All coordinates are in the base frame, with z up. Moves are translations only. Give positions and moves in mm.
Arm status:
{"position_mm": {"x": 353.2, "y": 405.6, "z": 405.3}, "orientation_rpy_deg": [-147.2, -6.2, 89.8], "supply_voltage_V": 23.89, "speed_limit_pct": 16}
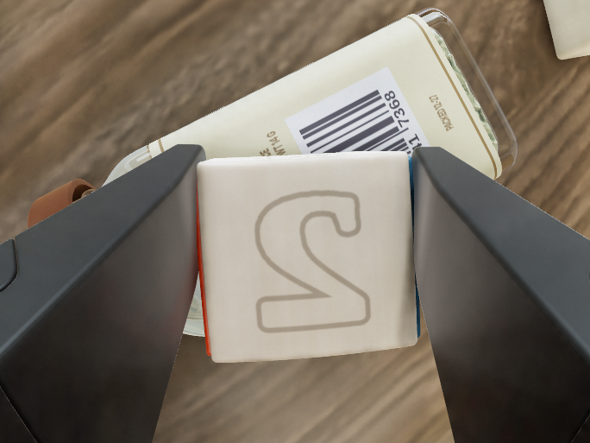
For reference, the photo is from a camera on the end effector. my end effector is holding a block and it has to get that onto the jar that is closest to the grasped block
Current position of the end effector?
{"x": 353.2, "y": 405.6, "z": 405.3}
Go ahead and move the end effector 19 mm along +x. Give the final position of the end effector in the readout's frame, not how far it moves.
{"x": 372.2, "y": 405.6, "z": 405.3}
